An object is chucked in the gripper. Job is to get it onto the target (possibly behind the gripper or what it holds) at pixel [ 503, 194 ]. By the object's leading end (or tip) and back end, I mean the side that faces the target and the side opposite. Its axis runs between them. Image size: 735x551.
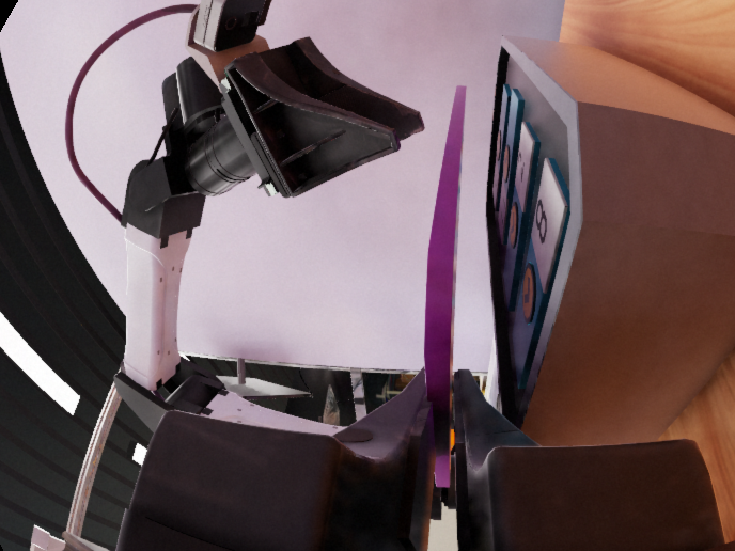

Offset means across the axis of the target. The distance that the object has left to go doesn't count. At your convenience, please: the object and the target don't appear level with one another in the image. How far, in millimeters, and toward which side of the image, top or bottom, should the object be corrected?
Toward the top, 28.9 mm
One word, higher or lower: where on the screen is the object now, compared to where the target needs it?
lower
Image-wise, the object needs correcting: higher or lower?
Higher
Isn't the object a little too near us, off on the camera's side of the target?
No
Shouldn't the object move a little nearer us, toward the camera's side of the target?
Yes
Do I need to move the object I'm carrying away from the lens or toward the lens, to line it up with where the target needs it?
I need to move it toward the lens.
